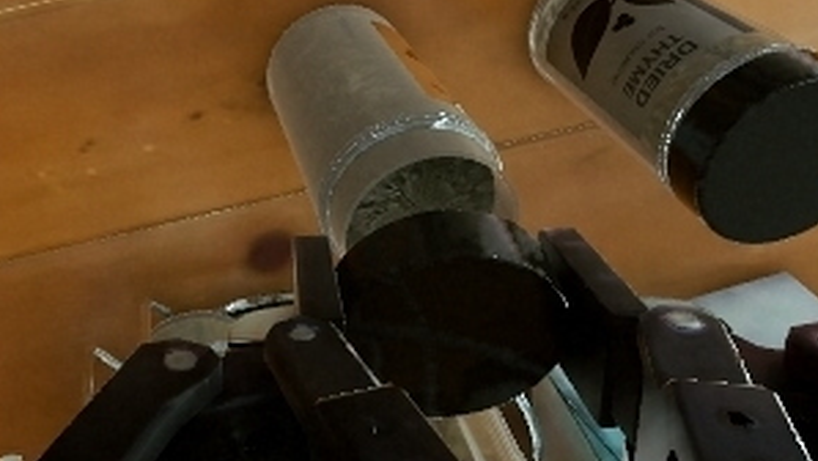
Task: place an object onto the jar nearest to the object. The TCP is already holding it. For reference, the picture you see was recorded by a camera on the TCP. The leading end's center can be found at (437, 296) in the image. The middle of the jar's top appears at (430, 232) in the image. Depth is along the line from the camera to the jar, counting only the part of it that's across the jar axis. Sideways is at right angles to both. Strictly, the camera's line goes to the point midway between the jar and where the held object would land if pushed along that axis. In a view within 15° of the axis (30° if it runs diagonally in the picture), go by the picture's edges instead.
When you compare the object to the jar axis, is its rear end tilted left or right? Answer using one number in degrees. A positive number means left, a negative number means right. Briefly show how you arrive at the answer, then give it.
Leading end at (437, 296)
10 mm back along its center line: (447, 334)
If it were straight, that would be at (456, 330)
The difference has a component of 9.7 px left
At about 5.41 px/mm, that's 9.7 / 5.41 = 1.8 mm
Its rear end leans asin(1.8 / 10) = 10° that way, so its leading end points right
Answer: 10
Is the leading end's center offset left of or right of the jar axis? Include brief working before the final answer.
Leading end at (437, 296), jar at (430, 232)
Gap along the axis ≈ 18.8 mm
Pushed straight on, it lands at (407, 240)
Its miss has a component of 24.3 px left
Scale that way ≈ 4.68 px/mm
Offset = 24.3 / 4.68 = 5.2 mm
Answer: left
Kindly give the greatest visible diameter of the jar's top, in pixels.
188
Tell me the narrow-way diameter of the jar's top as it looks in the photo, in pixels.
142
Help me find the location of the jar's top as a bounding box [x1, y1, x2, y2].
[340, 151, 519, 304]
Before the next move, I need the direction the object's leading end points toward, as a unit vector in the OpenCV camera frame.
[0.01, -0.59, 0.81]
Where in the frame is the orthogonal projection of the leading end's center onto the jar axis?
(463, 286)
